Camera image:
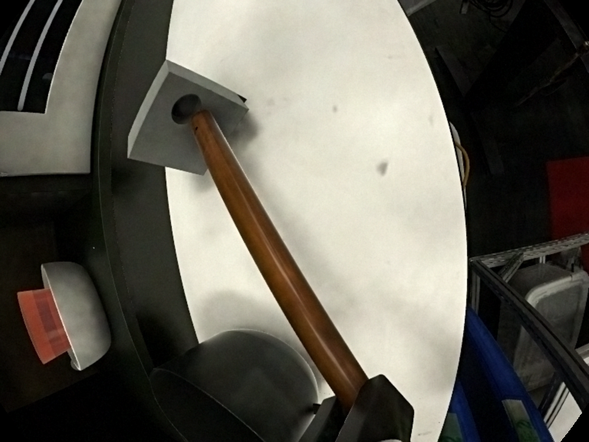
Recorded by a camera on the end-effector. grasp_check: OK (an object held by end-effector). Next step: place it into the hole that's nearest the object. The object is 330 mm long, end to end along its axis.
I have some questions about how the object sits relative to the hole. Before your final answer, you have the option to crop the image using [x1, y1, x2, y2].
[150, 80, 250, 180]
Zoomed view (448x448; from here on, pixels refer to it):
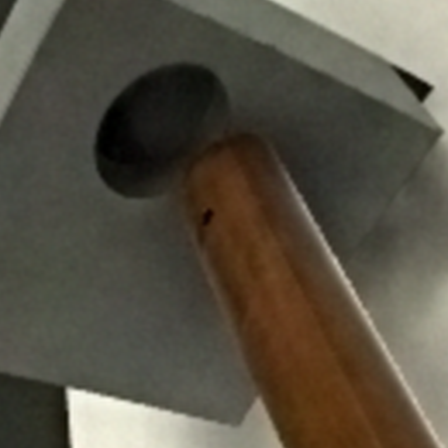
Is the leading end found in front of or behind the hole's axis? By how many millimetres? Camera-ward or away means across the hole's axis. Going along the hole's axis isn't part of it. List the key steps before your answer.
Leading end at (223, 176), hole at (161, 132)
Gap along the axis ≈ 1.4 mm
Pushed straight in, it lands at (222, 171)
Its miss has a component of 60.4 px away from the viewer
Scale that way ≈ 6.05 px/mm
Offset = 60.4 / 6.05 = 10.0 mm
Answer: 10.0 mm behind
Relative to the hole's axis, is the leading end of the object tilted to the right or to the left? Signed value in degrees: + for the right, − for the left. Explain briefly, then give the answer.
Leading end at (223, 176)
50 mm back along its center line: (331, 389)
If it were straight, that would be at (323, 393)
The difference has a component of 8.8 px to the right
At about 9.37 px/mm, that's 8.8 / 9.37 = 0.9 mm
Its tail end leans asin(0.9 / 50) = 1° that way, so its leading end points to the left
Answer: -1
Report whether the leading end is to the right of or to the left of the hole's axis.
right
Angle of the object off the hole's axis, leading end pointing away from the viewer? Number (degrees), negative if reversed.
0
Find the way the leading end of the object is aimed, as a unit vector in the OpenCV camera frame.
[-0.50, -0.75, 0.44]
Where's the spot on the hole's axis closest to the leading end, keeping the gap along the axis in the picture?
(163, 136)
